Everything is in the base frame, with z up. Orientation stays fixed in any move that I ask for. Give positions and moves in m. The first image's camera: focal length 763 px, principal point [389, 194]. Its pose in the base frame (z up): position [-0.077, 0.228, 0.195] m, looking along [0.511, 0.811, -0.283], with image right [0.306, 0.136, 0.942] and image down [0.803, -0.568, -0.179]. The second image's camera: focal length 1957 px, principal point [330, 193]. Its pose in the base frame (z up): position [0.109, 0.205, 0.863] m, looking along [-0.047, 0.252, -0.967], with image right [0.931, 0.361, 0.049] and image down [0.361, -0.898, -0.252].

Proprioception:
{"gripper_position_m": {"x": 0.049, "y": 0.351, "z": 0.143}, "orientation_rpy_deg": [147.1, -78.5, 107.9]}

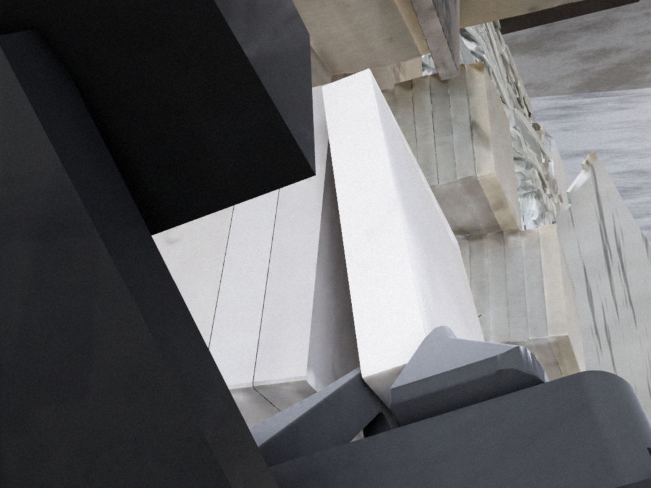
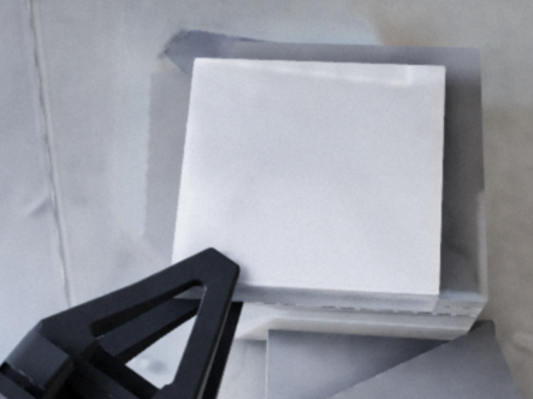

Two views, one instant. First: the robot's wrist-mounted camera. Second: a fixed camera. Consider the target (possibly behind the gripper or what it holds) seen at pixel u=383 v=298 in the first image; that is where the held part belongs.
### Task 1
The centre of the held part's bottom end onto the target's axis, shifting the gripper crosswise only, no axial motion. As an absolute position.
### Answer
{"x": 0.063, "y": 0.369, "z": 0.143}
